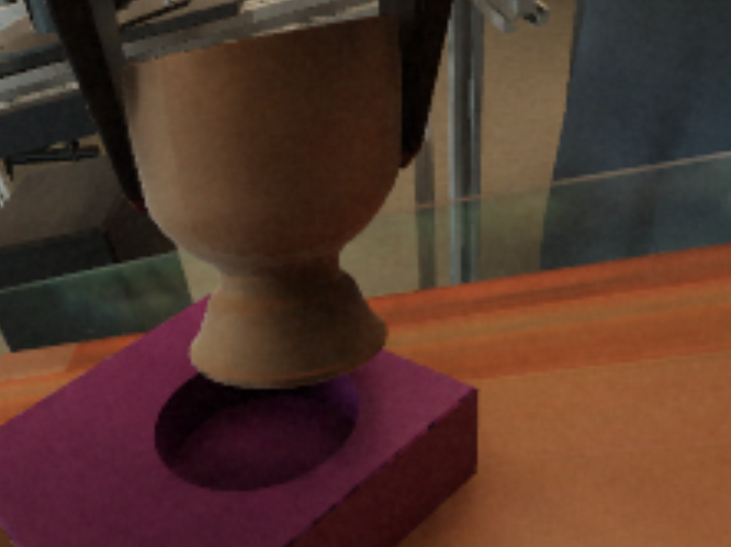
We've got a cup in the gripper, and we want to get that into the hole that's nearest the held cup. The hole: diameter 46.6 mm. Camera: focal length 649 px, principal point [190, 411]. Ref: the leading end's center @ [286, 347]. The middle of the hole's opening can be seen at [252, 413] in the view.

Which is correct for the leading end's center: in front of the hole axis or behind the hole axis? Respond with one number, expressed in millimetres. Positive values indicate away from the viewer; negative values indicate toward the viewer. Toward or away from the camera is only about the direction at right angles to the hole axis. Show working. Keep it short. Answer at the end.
Leading end at [286, 347], hole at [252, 413]
Gap along the axis ≈ 13.9 mm
Pushed straight in, it lands at [297, 396]
Its miss has a component of 6.4 px away from the viewer
Scale that way ≈ 2.83 px/mm
Offset = 6.4 / 2.83 = 2.3 mm
Final answer: 2.3
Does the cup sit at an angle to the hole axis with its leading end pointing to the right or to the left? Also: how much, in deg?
6 degrees left
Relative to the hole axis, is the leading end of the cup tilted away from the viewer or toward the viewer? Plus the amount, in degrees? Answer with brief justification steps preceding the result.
If it were straight, the cup would be seen about 55° from end-on
It's seen about 67° from end-on
Its top leans 67 - 55 = 12° away from the viewer, so its leading end points toward the viewer
Final answer: 12 degrees toward
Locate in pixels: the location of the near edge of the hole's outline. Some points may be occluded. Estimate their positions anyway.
[267, 487]
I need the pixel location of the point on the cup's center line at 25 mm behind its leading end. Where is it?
[274, 229]
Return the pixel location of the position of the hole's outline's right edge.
[355, 389]
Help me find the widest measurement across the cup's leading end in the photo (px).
196
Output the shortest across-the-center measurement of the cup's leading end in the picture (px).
75
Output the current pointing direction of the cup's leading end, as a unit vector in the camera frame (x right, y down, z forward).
[0.17, 0.88, 0.45]
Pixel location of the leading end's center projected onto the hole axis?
[240, 364]
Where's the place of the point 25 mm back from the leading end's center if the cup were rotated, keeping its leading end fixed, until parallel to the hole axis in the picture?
[264, 241]
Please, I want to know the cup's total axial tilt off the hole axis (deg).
13
